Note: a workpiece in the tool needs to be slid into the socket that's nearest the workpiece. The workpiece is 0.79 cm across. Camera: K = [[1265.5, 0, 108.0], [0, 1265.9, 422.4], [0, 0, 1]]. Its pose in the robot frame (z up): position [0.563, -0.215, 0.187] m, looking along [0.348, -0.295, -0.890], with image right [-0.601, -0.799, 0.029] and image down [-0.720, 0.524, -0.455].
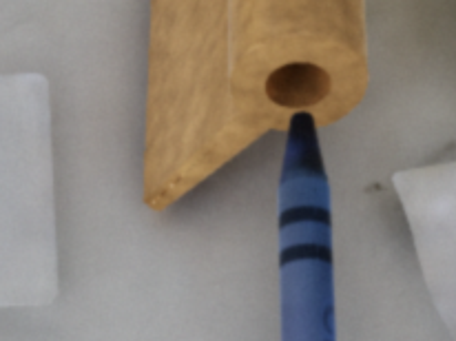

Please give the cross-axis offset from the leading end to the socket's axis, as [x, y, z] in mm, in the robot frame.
[0.2, 0.3, -0.3]
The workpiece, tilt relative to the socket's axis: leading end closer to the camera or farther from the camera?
closer
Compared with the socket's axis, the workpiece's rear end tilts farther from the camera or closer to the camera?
farther
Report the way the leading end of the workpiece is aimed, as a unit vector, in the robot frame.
[0.78, -0.60, 0.18]
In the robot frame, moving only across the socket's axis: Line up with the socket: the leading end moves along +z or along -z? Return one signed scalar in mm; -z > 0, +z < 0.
0
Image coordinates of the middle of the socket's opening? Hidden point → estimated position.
x=298, y=85
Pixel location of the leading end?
x=301, y=115
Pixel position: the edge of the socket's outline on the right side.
x=331, y=83
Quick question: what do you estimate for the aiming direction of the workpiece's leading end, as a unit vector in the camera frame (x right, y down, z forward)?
[0.02, -0.96, 0.29]
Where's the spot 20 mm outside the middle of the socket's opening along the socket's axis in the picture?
x=300, y=189
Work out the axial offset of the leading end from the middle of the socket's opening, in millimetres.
6 mm
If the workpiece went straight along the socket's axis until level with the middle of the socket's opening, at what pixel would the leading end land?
x=300, y=84
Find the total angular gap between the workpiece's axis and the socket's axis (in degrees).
10°
